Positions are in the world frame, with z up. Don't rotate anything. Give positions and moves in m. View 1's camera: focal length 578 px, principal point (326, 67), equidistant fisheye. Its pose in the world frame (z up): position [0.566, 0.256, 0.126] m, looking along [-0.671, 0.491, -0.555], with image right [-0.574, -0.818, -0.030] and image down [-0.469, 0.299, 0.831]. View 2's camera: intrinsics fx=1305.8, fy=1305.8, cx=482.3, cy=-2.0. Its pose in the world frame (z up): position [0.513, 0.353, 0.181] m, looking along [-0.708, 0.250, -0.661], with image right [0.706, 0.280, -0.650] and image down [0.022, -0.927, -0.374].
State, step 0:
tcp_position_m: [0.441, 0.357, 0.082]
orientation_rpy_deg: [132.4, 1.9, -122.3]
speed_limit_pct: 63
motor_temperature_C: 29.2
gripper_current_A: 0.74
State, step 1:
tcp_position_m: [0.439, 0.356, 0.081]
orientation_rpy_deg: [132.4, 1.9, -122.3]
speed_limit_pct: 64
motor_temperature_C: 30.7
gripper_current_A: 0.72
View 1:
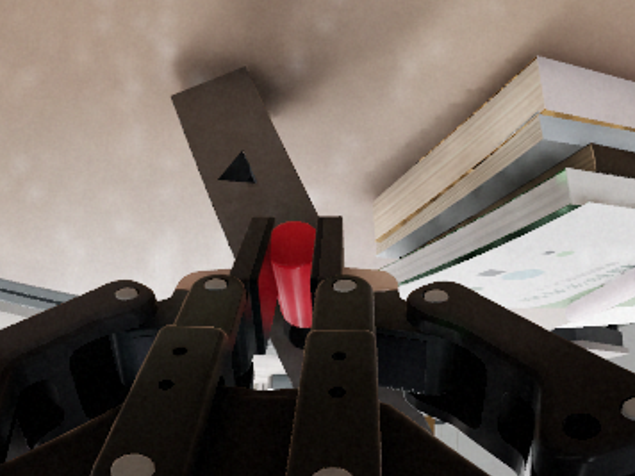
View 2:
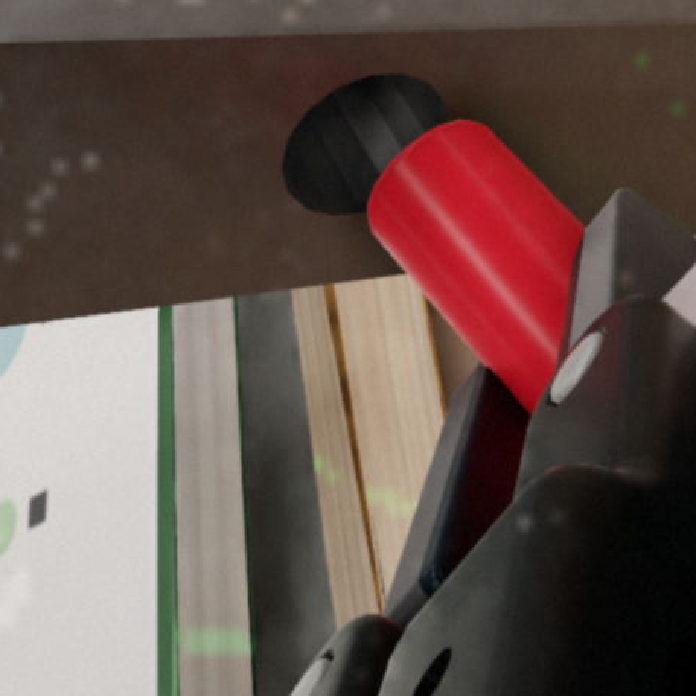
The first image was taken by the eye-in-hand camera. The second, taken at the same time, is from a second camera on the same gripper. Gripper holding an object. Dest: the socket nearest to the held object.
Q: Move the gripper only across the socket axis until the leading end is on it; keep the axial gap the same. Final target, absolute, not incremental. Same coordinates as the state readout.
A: [0.438, 0.355, 0.086]

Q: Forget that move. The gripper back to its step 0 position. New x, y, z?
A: [0.441, 0.357, 0.082]
